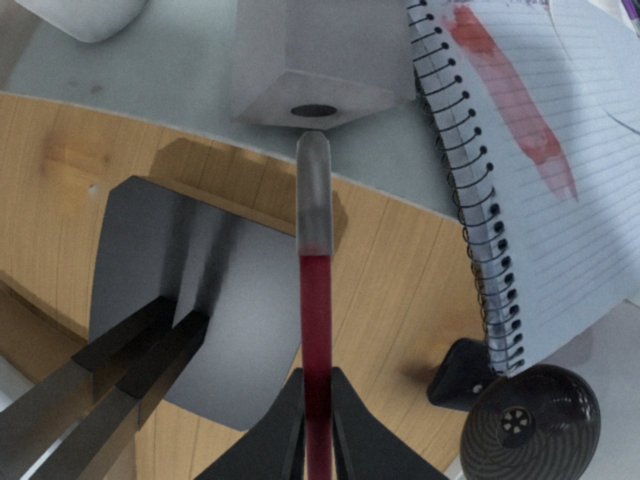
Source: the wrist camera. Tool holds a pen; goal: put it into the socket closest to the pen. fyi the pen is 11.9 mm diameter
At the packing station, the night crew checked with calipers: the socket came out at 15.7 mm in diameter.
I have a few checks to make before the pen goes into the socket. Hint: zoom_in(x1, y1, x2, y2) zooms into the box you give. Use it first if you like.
zoom_in(190, 40, 390, 240)
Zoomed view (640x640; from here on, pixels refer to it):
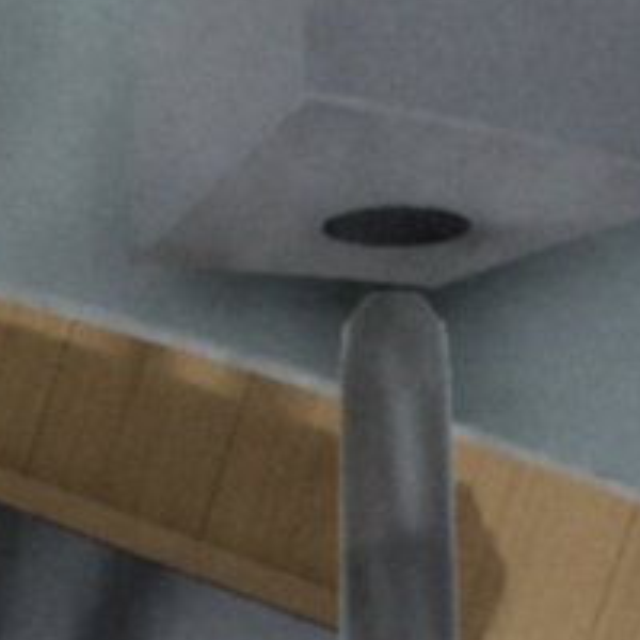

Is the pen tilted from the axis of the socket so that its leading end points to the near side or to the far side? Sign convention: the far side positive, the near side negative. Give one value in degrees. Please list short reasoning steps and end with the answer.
If it were straight, the pen would be seen about 78° from end-on
It's seen about 70° from end-on
Its tail end leans 78 - 70 = 8° to the near side, so its leading end points to the far side
=> +8

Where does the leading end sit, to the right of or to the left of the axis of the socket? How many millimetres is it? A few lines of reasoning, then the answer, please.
Leading end at (393, 294), socket at (396, 227)
Gap along the axis ≈ 7.2 mm
Pushed straight in, it lands at (392, 228)
Its miss has a component of 3.9 px left
Scale that way ≈ 9.55 px/mm
Offset = 3.9 / 9.55 = 0.4 mm
=> Left, 0.4 mm
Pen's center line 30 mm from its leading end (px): (398, 580)
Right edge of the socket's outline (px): (472, 227)
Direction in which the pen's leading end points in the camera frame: [-0.02, -1.00, -0.01]
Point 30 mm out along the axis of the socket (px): (401, 510)
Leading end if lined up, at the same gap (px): (397, 293)
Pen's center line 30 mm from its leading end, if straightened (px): (398, 579)
